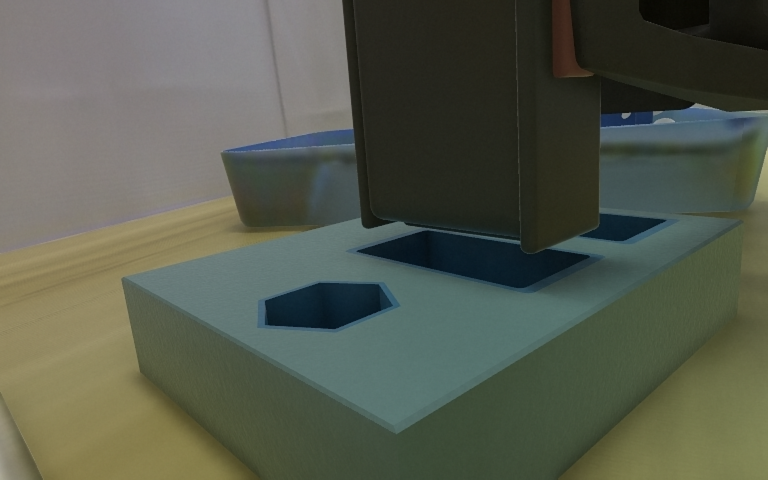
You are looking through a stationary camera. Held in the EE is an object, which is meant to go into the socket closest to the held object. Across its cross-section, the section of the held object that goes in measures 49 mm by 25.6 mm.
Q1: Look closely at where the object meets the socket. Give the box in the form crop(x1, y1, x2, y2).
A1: crop(260, 0, 710, 450)
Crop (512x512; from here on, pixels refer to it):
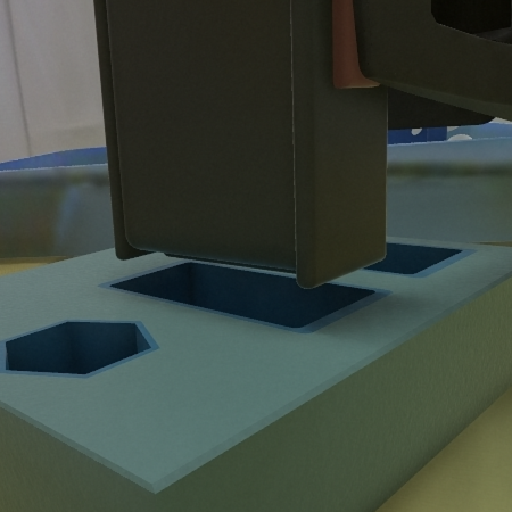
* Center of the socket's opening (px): x=232, y=288
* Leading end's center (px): x=240, y=265
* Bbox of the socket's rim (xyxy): [106, 261, 378, 329]
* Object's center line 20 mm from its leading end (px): x=236, y=164
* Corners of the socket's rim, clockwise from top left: x=106, y=286, x=189, y=261, x=378, y=291, x=298, y=329
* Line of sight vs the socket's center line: 74 degrees
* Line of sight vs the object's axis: 77 degrees
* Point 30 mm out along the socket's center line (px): x=225, y=139
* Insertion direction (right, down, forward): [0.08, 0.97, 0.24]

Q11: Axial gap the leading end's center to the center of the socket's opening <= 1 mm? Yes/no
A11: No
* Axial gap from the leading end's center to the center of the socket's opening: 5 mm
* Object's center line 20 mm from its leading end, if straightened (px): x=236, y=164
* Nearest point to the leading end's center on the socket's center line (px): x=231, y=263
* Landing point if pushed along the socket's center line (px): x=241, y=290

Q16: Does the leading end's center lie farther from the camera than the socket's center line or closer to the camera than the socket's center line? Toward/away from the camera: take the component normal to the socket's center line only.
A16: Closer

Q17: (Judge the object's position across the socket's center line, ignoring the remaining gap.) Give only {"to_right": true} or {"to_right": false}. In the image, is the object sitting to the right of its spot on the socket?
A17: {"to_right": true}

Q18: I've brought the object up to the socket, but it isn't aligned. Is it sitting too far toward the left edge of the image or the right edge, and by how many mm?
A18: The right edge, 2 mm

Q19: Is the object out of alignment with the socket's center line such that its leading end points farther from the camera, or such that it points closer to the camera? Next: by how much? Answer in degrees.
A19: 1 degree closer
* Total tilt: 1 degree
